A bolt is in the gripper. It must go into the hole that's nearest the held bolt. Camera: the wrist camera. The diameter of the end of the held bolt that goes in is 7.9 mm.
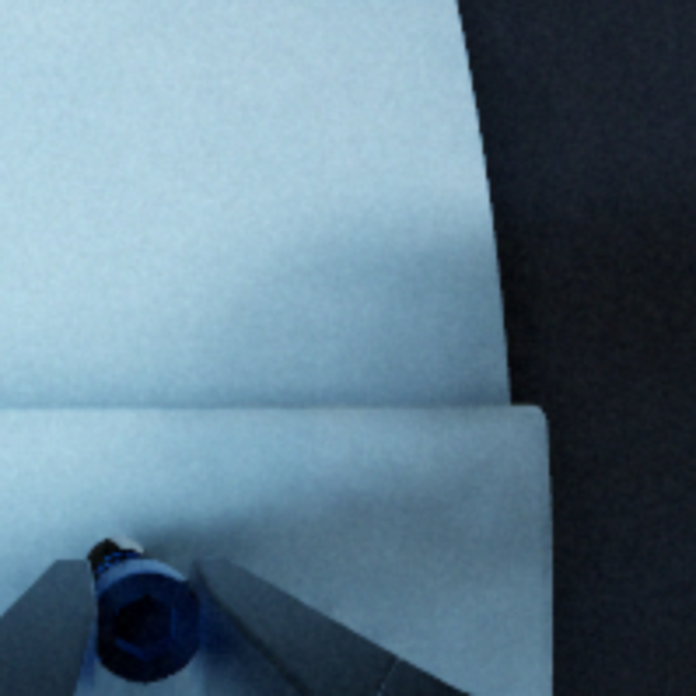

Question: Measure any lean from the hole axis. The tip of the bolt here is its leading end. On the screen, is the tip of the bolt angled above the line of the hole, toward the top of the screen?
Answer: Yes
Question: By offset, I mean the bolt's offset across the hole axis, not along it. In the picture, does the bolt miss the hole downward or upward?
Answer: It misses downward in the picture.
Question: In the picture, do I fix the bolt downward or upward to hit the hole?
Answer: Fix it upward in the picture.
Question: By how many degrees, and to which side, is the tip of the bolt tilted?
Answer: 9° to the right
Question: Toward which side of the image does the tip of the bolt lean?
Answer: Right
